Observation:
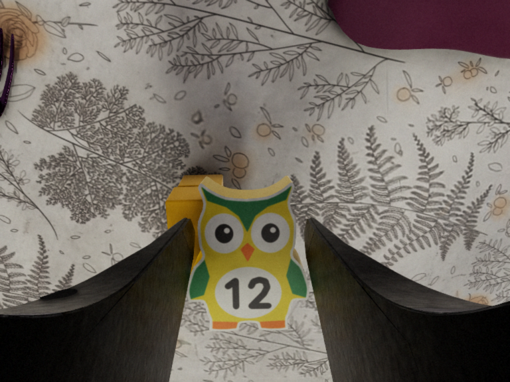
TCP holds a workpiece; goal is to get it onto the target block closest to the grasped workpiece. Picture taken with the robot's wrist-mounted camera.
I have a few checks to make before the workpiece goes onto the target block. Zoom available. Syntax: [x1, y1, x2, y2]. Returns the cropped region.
[140, 120, 400, 380]
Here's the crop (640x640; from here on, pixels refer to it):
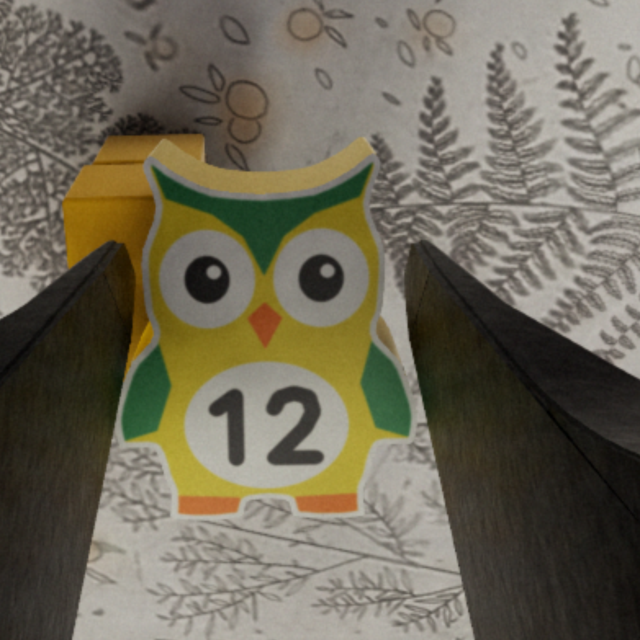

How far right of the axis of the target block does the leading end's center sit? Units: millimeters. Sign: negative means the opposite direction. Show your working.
Leading end at [266, 308], target block at [135, 310]
Gap along the axis ≈ 7.1 mm
Pushed straight on, it lands at [264, 293]
Its miss has a component of 127.2 px right
Scale that way ≈ 4.8 px/mm
Offset = 127.2 / 4.8 = 26.5 mm
So: 26.5

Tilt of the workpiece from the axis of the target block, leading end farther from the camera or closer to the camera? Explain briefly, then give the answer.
Leading end at [266, 308]
10 mm back along its center line: [265, 327]
If it were straight, that would be at [268, 331]
The difference has a component of 4.0 px closer to the camera
At about 4.76 px/mm, that's 4.0 / 4.76 = 0.8 mm
Its back end leans asin(0.8 / 10) = 5° that way, so its leading end points farther from the camera
So: farther

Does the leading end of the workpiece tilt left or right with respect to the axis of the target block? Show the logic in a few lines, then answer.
Leading end at [266, 308]
10 mm back along its center line: [265, 327]
If it were straight, that would be at [268, 331]
The difference has a component of 3.4 px left
At about 5.26 px/mm, that's 3.4 / 5.26 = 0.6 mm
Its back end leans asin(0.6 / 10) = 3° that way, so its leading end points right
So: right

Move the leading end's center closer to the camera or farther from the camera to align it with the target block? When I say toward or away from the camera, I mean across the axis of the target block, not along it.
farther

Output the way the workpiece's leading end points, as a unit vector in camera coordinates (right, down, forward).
[-0.01, -0.21, 0.98]

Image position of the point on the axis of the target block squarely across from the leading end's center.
[132, 326]

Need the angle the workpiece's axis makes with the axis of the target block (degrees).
6°
